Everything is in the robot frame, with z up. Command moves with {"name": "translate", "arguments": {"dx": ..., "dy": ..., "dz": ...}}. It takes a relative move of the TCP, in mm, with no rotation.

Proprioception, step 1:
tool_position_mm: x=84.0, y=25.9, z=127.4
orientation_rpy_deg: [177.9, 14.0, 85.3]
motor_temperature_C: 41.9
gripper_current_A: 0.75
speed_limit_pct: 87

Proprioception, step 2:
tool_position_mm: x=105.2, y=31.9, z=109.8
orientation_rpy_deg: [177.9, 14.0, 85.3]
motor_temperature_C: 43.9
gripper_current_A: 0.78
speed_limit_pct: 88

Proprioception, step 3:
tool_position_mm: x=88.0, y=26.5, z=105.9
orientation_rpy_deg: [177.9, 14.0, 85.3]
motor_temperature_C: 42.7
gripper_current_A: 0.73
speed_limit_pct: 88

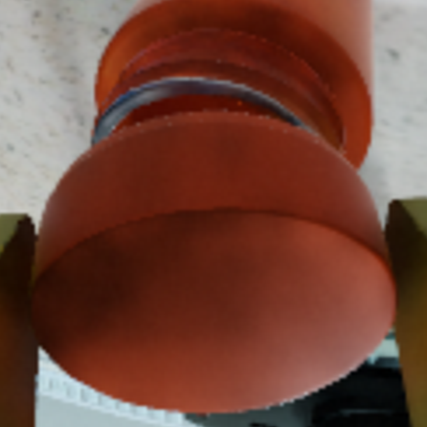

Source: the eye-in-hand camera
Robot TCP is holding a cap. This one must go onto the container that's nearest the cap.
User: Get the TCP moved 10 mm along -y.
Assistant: {"name": "translate", "arguments": {"dx": 0.0, "dy": -10.0, "dz": 0.0}}
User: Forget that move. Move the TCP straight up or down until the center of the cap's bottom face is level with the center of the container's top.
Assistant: {"name": "translate", "arguments": {"dx": 0.0, "dy": 0.0, "dz": -8.9}}
